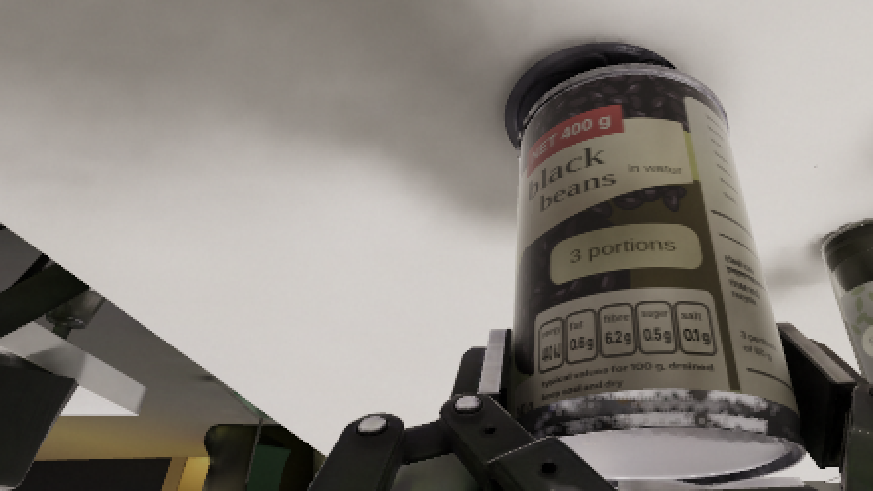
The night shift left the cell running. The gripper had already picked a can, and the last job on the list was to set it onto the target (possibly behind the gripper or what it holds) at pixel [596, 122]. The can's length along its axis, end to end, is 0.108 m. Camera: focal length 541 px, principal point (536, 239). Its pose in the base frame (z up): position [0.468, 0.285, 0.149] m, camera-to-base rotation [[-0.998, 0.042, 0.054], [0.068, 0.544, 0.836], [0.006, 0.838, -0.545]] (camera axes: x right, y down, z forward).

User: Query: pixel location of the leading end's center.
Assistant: (620, 148)
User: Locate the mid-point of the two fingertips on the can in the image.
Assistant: (631, 346)
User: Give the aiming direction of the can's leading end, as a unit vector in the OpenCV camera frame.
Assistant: [0.01, -0.83, 0.55]
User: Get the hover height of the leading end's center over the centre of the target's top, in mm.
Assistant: 9.3
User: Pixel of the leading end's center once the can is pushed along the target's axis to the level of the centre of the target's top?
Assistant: (618, 129)
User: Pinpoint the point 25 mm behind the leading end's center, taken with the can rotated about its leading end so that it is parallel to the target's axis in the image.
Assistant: (627, 203)
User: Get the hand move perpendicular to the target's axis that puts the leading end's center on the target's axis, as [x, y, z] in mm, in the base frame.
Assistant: [8.2, -4.3, 0.0]
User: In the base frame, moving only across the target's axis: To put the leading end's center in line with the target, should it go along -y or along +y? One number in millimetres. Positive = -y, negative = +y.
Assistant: 4.3
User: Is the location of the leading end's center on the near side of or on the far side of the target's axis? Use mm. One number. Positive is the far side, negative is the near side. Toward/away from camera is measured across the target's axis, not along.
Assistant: 5.2
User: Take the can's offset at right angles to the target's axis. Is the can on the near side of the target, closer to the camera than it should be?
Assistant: No
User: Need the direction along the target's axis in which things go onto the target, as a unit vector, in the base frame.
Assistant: [0.00, 0.00, -1.00]
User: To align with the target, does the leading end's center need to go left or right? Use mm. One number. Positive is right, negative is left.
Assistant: -7.6
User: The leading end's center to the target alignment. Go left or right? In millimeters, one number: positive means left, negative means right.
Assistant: 7.6
